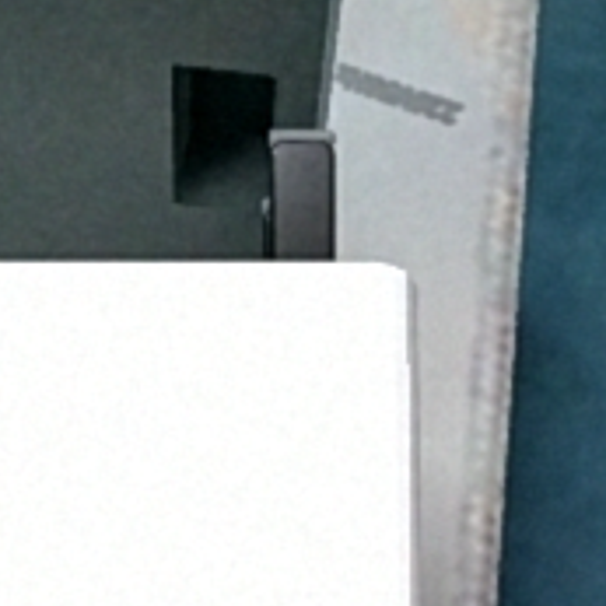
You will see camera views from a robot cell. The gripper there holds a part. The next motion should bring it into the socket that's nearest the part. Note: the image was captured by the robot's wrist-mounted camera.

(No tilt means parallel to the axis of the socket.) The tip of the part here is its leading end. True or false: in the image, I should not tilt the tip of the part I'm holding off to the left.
True
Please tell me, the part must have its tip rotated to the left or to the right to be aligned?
To the right.
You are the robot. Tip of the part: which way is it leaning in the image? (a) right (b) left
b
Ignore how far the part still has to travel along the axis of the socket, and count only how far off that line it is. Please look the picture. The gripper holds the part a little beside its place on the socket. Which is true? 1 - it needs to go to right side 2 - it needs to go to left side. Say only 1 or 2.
2
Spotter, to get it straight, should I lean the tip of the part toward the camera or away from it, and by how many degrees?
Away from the camera, 15°
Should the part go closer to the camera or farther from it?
Farther
